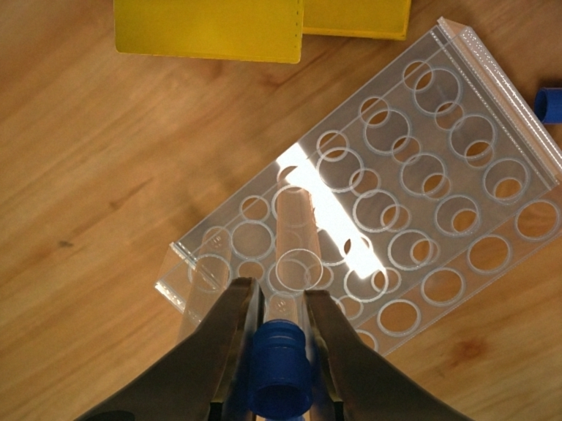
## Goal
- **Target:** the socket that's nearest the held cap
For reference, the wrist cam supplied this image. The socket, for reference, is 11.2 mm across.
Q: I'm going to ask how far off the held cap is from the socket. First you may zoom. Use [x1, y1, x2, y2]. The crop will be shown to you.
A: [110, 181, 350, 421]
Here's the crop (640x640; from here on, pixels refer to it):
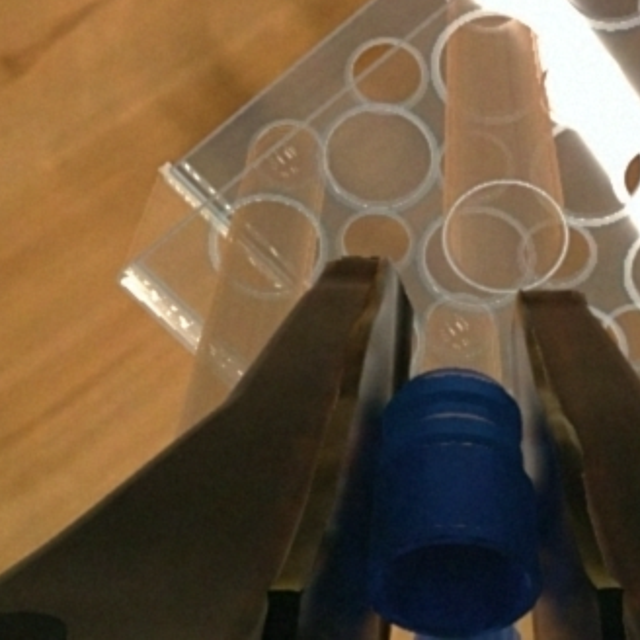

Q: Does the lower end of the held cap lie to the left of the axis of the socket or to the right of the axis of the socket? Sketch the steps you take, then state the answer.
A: Leading end at (452, 405), socket at (505, 237)
Gap along the axis ≈ 28.3 mm
Pushed straight in, it lands at (454, 238)
Its miss has a component of 50.6 px left
Scale that way ≈ 10.47 px/mm
Offset = 50.6 / 10.47 = 4.8 mm
Answer: Left

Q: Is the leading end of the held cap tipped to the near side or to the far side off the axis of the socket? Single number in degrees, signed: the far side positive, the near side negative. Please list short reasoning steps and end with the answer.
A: If it were straight, the held cap would be seen about 33° from end-on
It's seen about 51° from end-on
Its rear end leans 51 - 33 = 18° to the far side, so its leading end points to the near side
Answer: -18
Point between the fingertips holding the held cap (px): (452, 263)
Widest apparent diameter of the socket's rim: 119 px
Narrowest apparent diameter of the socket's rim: 105 px
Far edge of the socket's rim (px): (505, 289)
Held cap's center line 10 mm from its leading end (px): (452, 511)
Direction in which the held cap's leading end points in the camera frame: [0.00, -0.64, 0.77]
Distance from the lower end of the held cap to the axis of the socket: 4.8 mm
